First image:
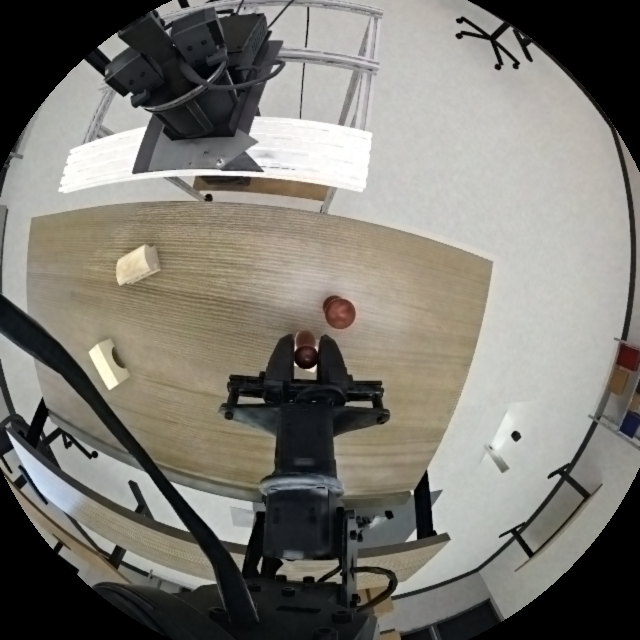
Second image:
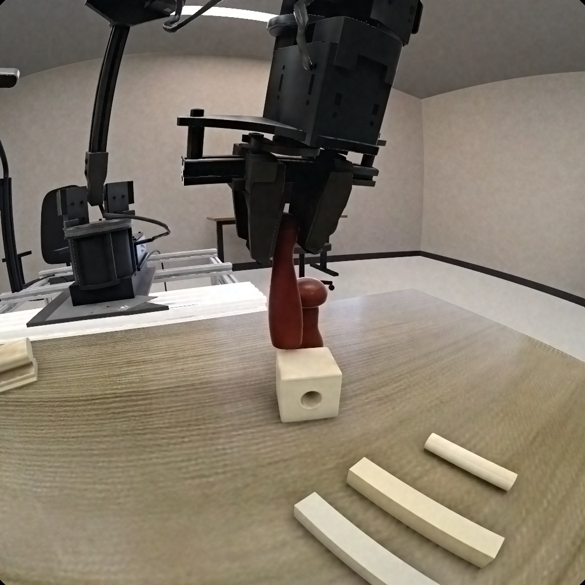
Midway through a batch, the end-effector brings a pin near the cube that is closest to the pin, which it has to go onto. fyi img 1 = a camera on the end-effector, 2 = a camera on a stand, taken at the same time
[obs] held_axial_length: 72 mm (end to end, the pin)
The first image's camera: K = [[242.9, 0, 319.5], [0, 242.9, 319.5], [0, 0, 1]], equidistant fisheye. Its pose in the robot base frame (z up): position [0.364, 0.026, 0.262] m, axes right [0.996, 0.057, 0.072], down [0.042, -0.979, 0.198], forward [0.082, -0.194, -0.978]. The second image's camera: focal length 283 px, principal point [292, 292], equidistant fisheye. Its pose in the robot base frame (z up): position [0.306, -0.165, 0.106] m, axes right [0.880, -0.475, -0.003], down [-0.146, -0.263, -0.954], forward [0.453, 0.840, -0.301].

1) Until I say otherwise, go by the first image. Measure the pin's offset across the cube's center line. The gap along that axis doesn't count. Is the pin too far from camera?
No
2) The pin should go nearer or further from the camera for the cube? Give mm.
Further, 20.2 mm.
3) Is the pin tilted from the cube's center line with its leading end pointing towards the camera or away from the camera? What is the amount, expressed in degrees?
away, 3°
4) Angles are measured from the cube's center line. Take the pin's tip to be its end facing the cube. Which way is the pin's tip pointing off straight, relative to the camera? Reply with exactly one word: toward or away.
away
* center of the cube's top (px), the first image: [306, 356]
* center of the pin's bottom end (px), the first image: [305, 337]
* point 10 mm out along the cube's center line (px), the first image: [306, 360]
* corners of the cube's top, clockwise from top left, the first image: [297, 338], [325, 349], [314, 373], [287, 363]
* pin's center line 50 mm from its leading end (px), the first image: [306, 351]
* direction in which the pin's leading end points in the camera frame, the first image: [-0.06, -0.15, 0.99]
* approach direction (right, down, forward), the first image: [-0.07, -0.20, 0.98]
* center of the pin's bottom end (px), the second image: [286, 343]
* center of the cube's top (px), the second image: [307, 360]
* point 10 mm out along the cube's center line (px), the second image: [307, 343]
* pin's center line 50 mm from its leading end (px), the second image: [282, 254]
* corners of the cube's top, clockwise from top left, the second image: [275, 349], [328, 345], [343, 372], [281, 378]
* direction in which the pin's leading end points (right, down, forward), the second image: [0.04, 0.96, 0.27]
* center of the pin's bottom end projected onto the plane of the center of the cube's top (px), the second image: [286, 345]
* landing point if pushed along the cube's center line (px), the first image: [305, 337]
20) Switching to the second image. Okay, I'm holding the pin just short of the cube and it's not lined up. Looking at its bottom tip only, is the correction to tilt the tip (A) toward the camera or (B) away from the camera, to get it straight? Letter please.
B
